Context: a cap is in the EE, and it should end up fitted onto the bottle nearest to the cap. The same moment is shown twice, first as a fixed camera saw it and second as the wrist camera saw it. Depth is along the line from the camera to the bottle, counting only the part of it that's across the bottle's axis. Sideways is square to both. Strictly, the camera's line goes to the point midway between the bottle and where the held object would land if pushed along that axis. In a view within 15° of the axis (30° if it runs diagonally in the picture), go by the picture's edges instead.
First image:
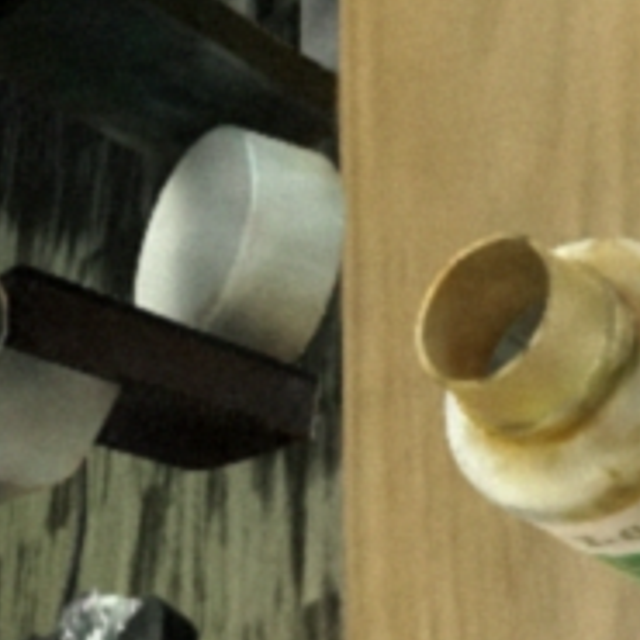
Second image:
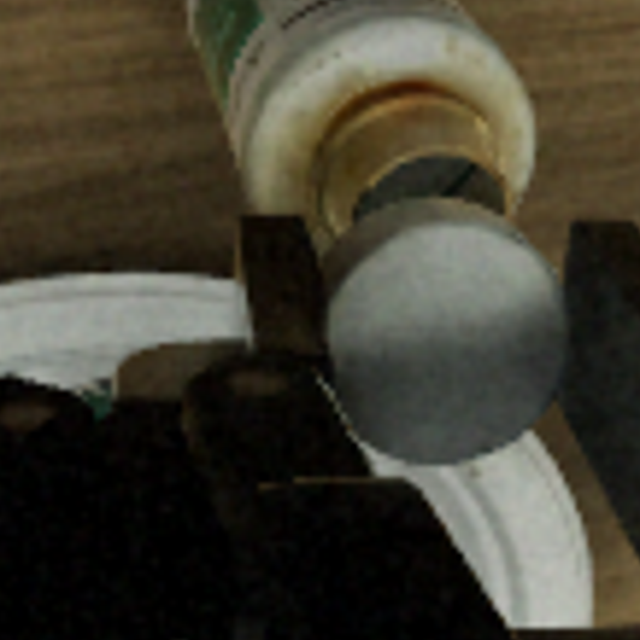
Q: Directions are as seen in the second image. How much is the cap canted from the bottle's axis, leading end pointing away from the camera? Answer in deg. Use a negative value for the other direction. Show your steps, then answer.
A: Leading end at (426, 319)
10 mm back along its center line: (445, 346)
If it were straight, that would be at (450, 368)
The difference has a component of 19.9 px towards the camera
At about 7.78 px/mm, that's 19.9 / 7.78 = 2.6 mm
Its rear end leans asin(2.6 / 10) = 15° that way, so its leading end points away from the camera
Final answer: 15
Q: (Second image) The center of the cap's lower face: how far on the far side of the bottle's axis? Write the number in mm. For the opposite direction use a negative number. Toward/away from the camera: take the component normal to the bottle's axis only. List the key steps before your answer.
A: The second image: leading end at (426, 319), bottle at (432, 224)
The first image: leading end at (278, 273), bottle at (482, 309)
Let g be the gap along the axis, d the offset away from the second image's camera, and s the offset to the right in the second image
s ≈ -5.8 mm
In the second image it looks 8.8 mm out along the axis: 0.52 g + 0.85 d + 0.02 s = 8.8
In the first image it looks 20.9 mm out along the axis: 0.72 g - 0.22 d + 0.66 s = 20.9
Solving: g = 31.6 mm, d = -8.9 mm
Final answer: -8.9
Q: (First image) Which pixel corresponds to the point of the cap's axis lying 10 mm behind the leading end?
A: (200, 246)
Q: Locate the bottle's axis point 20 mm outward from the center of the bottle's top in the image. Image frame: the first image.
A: (385, 237)
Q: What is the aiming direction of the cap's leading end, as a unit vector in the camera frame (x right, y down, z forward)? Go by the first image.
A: [0.82, 0.21, 0.53]
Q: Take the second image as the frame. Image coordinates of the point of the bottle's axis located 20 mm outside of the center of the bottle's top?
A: (475, 300)
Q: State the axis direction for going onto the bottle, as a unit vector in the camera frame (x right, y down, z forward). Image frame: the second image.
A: [-0.10, -0.39, 0.91]
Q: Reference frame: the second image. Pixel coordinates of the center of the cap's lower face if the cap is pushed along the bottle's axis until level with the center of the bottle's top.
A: (363, 193)
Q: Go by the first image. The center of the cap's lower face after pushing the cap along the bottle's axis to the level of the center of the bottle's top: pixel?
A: (447, 382)
